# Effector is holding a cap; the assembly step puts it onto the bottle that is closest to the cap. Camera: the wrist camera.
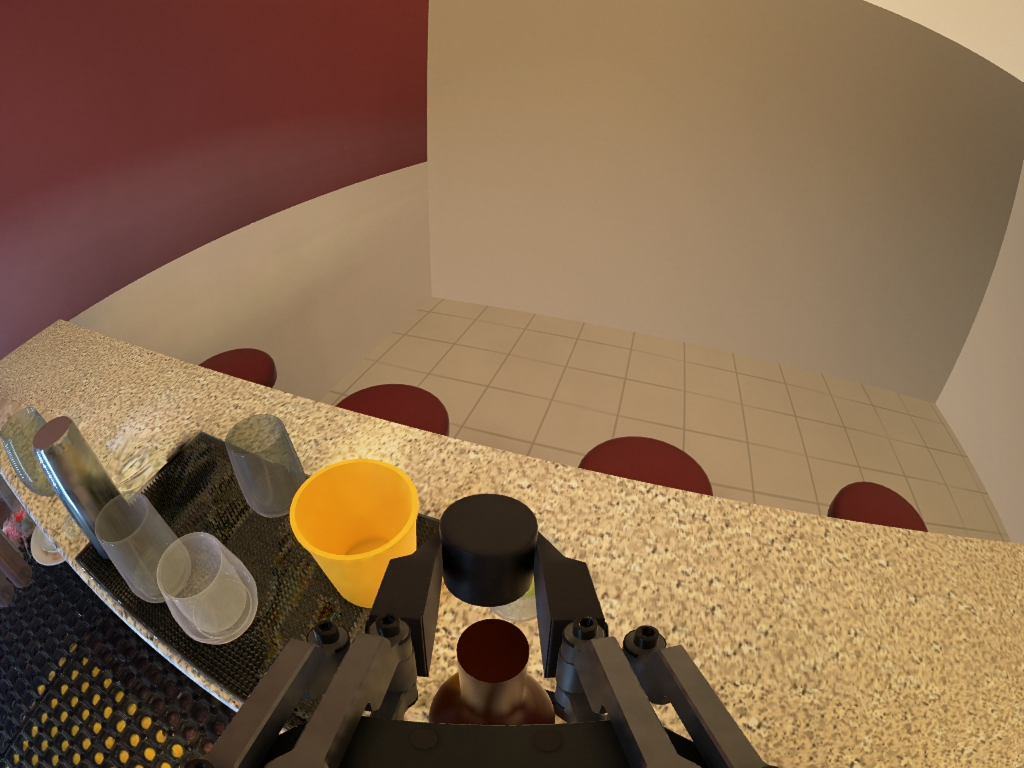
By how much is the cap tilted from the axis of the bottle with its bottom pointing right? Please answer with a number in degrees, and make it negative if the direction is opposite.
0
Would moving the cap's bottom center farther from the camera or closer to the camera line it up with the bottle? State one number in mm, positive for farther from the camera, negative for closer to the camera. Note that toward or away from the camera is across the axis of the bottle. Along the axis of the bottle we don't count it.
-14.8
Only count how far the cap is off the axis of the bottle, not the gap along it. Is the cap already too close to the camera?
No
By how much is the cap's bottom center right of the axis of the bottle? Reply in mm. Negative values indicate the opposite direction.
-2.0
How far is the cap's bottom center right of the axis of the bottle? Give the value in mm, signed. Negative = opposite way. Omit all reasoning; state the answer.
-2.0
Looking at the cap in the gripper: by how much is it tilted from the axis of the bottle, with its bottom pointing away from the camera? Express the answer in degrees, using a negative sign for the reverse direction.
-12
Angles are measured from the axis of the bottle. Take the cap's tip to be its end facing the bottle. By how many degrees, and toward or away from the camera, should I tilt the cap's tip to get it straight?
12 degrees, away from the camera.
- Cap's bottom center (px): (488, 573)
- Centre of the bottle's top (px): (493, 649)
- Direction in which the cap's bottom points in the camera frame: [-0.04, 0.92, 0.38]
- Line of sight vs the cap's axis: 44°
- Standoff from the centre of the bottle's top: 33.5 mm
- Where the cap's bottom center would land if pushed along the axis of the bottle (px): (488, 616)
